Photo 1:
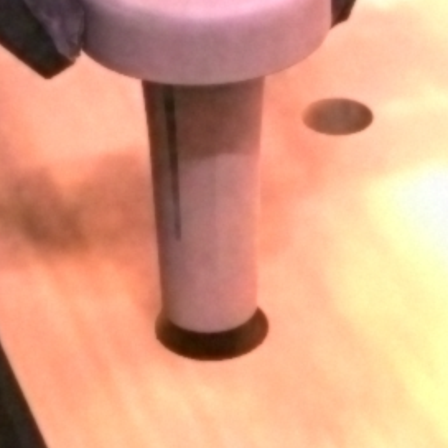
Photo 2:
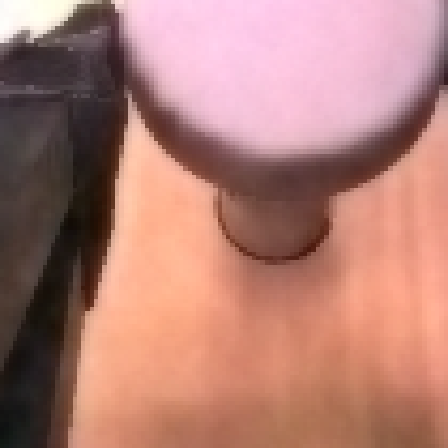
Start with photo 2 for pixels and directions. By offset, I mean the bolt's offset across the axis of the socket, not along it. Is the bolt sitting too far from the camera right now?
No
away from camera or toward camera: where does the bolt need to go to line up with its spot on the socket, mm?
away from camera, 1.7 mm
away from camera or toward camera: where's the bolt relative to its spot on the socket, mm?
toward camera, 1.7 mm
